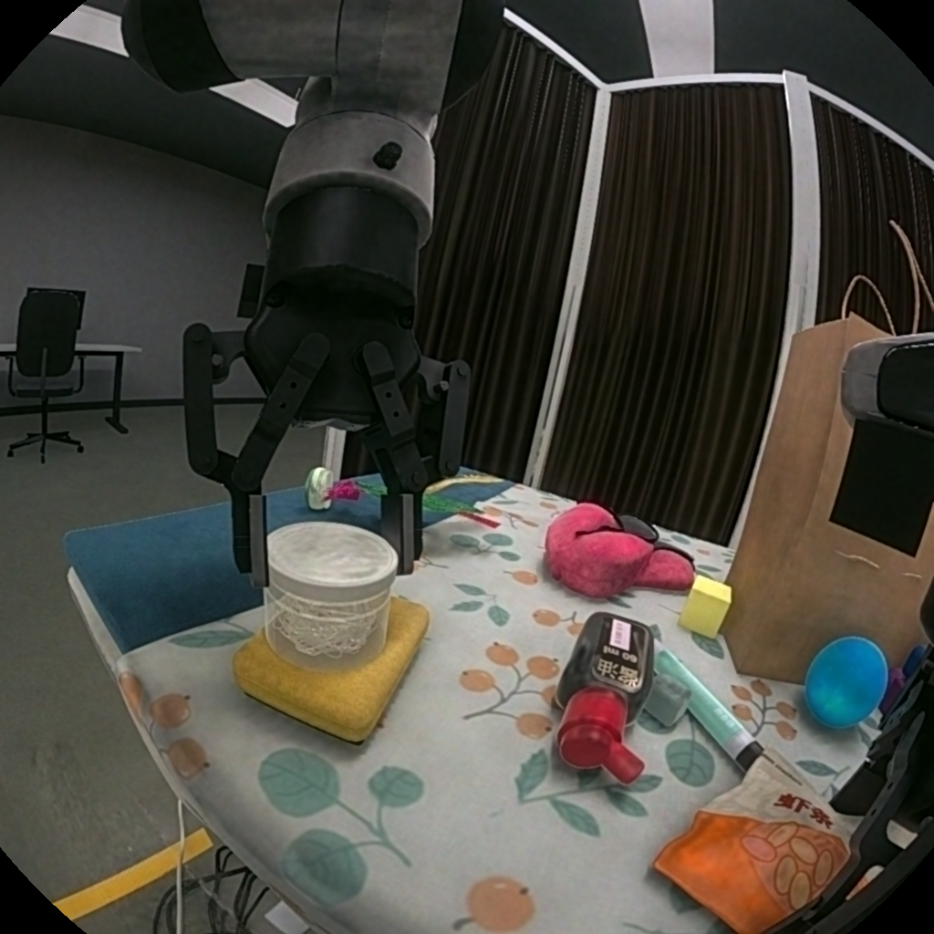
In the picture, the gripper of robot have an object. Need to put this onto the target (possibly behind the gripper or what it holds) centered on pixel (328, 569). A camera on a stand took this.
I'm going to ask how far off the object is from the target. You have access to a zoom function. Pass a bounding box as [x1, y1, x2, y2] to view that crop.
[230, 510, 450, 730]
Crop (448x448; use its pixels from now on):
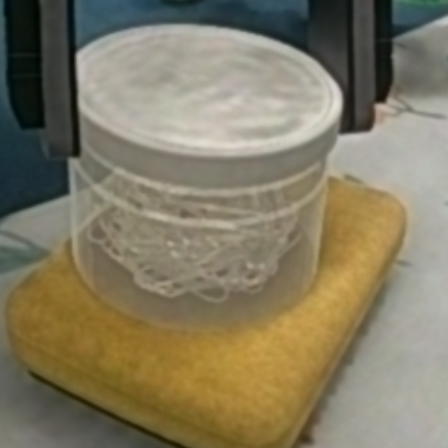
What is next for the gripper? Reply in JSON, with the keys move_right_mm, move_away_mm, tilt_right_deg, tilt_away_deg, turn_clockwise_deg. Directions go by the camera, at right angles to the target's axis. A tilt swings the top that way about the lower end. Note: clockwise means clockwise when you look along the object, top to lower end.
{"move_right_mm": 0.0, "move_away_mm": -0.2, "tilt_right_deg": 0, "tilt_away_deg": 0, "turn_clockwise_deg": 0}
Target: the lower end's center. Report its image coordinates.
(202, 111)
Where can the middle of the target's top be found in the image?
(201, 122)
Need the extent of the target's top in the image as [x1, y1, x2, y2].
[72, 65, 328, 195]
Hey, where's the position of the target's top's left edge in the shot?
(74, 108)
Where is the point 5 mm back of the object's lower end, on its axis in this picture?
(203, 91)
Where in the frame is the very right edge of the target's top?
(329, 132)
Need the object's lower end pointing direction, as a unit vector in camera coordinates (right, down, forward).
[-0.19, 0.96, 0.22]
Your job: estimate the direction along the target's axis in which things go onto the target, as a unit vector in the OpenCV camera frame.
[-0.19, 0.96, 0.22]
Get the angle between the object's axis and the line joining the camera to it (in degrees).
61.1°
